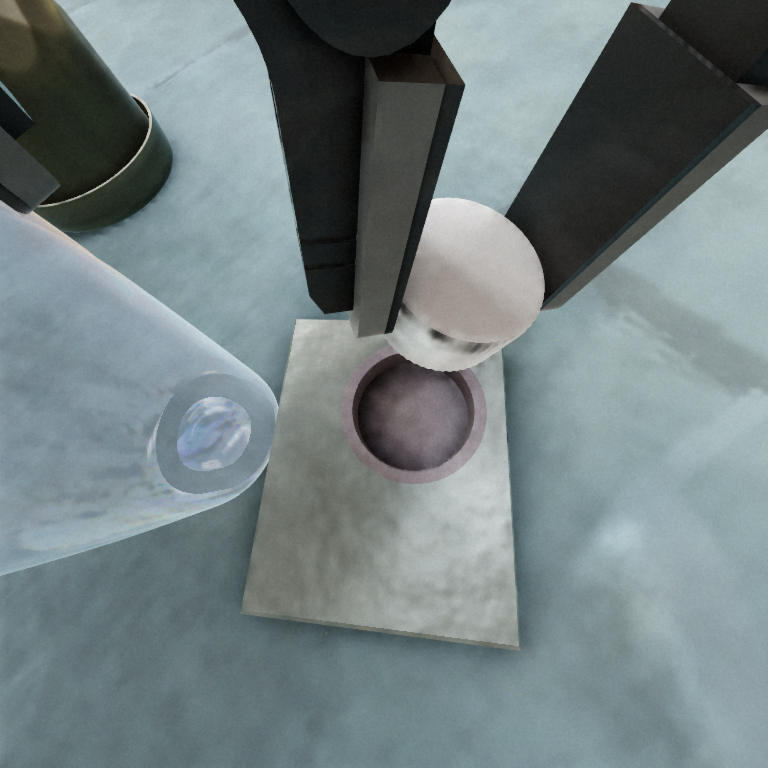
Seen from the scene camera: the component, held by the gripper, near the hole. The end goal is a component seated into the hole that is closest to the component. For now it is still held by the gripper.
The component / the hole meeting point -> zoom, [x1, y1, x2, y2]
[240, 160, 600, 520]
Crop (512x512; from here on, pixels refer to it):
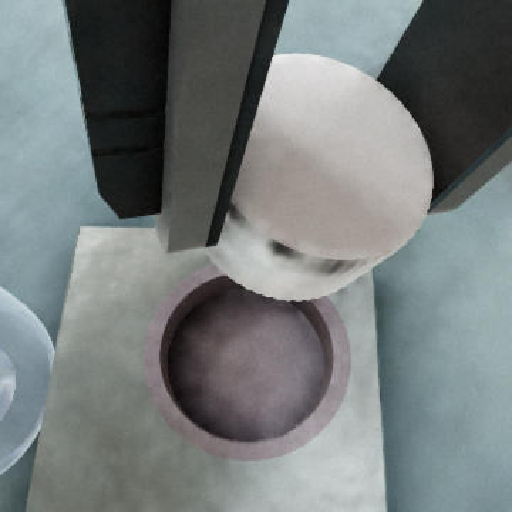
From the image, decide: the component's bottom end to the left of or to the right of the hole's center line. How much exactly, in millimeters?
right, 3.3 mm
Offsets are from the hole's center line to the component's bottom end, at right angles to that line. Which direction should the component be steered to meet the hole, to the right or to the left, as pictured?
It should be steered to the left.
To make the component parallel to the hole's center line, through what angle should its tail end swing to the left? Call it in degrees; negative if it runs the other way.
15
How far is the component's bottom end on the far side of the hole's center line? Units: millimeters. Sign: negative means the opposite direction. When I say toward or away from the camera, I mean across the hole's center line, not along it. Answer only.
18.9
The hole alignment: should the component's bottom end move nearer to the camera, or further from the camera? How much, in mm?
nearer, 18.9 mm
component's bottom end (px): (282, 212)
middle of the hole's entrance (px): (244, 351)
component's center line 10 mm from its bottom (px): (306, 175)
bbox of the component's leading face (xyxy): [186, 131, 370, 303]
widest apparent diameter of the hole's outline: 174 px
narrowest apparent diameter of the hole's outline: 168 px
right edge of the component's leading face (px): (370, 234)
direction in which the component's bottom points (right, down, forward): [-0.17, 0.27, 0.95]
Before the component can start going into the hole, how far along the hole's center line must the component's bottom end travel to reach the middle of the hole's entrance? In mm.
Hard to tell from nearly end-on: probably 21 to 32 mm. A look from the side would help.
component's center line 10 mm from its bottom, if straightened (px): (289, 173)
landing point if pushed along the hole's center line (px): (271, 271)
